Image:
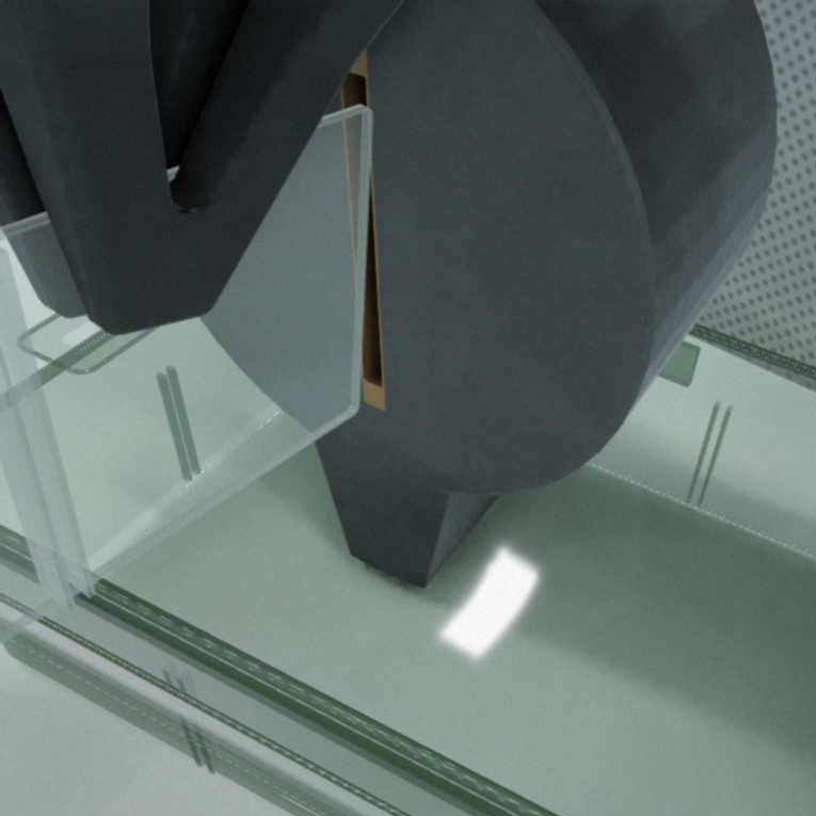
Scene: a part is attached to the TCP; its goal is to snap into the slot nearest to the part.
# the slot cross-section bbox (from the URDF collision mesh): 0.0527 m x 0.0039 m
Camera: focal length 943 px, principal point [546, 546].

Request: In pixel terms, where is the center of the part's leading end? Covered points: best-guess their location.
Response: [361, 276]
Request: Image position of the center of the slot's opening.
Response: [364, 249]
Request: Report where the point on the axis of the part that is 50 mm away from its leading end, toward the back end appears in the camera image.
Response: [60, 432]
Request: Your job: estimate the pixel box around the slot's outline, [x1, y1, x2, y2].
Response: [341, 71, 382, 387]
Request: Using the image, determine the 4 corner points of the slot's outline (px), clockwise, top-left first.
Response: [341, 71], [365, 78], [382, 387], [364, 380]
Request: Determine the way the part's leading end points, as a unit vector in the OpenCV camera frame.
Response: [0.56, -0.53, 0.64]
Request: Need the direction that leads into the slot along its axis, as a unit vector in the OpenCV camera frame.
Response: [0.45, -0.64, 0.63]
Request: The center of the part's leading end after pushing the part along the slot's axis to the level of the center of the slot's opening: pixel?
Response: [395, 250]
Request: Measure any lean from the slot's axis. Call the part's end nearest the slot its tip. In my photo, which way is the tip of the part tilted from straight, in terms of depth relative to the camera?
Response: Toward the camera
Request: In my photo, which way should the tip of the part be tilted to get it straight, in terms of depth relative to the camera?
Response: Away from the camera
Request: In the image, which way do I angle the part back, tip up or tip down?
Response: Tip up
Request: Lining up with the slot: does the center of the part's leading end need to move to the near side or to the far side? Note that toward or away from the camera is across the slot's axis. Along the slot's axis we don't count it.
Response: far side
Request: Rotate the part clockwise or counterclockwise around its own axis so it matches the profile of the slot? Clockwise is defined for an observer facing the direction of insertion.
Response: counterclockwise
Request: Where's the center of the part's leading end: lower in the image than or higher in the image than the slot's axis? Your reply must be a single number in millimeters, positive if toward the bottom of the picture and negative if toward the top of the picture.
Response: 3
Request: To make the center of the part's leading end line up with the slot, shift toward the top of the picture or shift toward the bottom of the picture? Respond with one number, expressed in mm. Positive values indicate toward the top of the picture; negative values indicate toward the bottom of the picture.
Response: 3
